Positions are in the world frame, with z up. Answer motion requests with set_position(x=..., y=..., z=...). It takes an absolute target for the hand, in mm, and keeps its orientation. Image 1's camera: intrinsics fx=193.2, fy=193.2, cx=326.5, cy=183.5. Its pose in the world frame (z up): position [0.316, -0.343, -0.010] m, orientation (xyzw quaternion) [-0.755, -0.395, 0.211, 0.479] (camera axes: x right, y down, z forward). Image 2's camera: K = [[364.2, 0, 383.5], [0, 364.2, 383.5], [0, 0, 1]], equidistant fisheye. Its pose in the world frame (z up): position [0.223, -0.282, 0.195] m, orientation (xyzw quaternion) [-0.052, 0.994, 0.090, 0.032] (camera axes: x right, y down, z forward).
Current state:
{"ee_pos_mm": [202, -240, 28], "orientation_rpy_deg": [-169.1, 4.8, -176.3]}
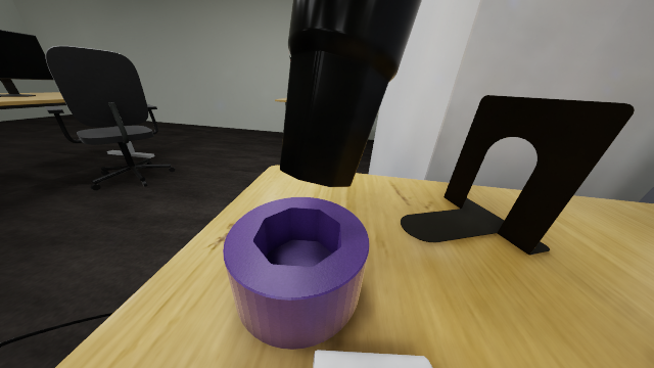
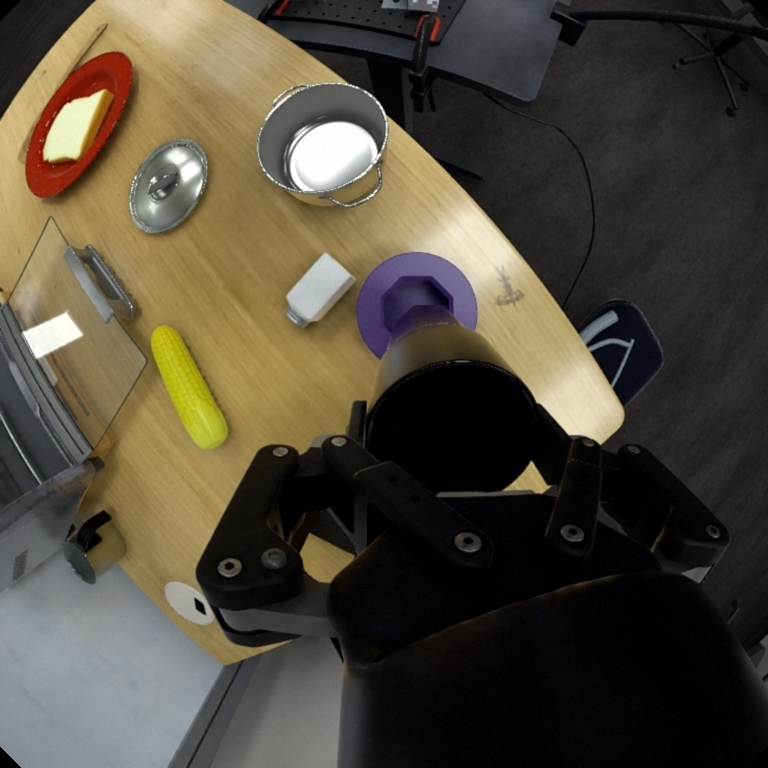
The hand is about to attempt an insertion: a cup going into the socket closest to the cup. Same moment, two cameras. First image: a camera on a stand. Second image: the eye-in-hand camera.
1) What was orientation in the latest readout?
[-169.1, 4.8, -176.3]
